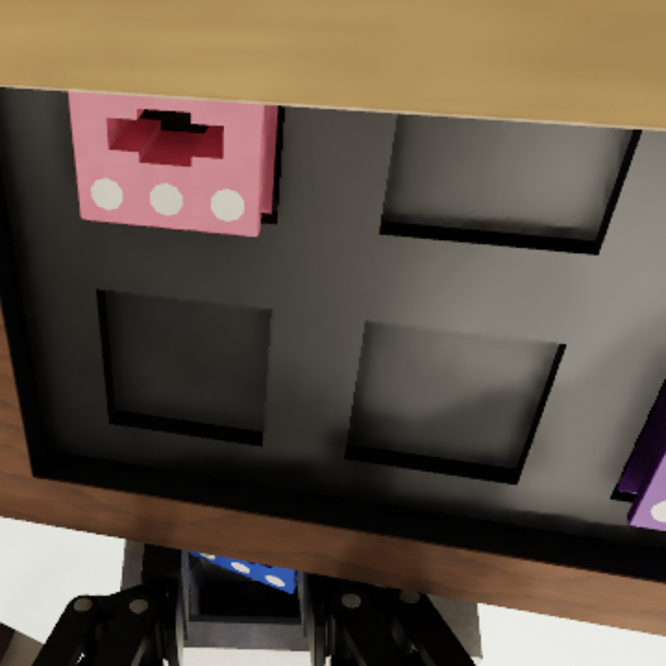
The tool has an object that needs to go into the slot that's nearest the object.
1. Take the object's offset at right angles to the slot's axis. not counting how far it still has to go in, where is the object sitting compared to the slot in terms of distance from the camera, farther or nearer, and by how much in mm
farther, 6 mm
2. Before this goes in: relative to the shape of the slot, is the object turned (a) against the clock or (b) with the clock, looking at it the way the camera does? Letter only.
b
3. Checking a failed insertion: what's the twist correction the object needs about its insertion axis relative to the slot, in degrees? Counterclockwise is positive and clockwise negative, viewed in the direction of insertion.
20°
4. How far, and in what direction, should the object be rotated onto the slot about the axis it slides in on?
20 degrees counterclockwise
